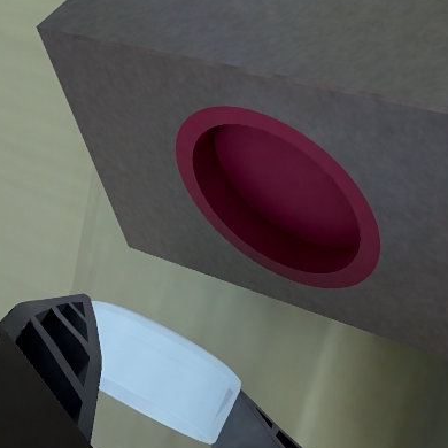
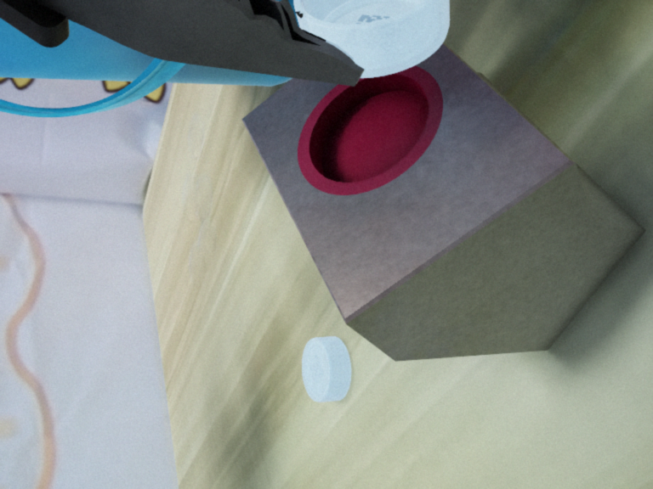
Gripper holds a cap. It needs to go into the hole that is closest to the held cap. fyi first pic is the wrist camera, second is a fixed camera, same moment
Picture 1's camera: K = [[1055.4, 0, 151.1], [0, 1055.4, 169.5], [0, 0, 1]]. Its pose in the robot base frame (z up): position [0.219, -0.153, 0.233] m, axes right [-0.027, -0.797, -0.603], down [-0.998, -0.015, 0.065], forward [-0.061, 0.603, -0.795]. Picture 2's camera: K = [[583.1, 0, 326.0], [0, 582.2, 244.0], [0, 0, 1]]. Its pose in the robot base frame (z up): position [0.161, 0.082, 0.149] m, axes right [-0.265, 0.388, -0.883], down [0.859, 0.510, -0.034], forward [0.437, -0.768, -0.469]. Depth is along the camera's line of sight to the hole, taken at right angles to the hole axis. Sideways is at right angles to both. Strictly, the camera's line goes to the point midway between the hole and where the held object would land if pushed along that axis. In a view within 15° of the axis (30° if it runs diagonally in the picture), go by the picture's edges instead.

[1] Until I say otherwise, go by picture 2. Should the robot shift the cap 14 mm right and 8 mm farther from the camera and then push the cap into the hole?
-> No. That move goes the wrong way. Swing the cap's back end 19° left, pivoting on its leading end. Move the cap 14 mm left and 8 mm farther from the camera. Then slide it straight in.
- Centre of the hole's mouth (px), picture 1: (272,201)
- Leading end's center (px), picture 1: (165,340)
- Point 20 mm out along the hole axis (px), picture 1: (212,275)
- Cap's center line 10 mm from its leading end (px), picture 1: (140,389)
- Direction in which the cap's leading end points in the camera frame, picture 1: [0.47, -0.84, 0.27]
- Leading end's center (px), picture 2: (376,36)
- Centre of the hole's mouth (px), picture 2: (365,126)
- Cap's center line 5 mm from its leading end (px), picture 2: (373,16)
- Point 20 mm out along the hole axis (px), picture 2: (331,78)
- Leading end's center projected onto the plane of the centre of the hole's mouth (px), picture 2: (421,113)
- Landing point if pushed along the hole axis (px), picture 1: (248,239)
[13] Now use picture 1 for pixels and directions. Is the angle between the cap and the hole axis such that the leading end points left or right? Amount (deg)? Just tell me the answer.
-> Left, 12°
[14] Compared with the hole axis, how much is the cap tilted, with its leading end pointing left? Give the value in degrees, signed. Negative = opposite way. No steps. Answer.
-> 12
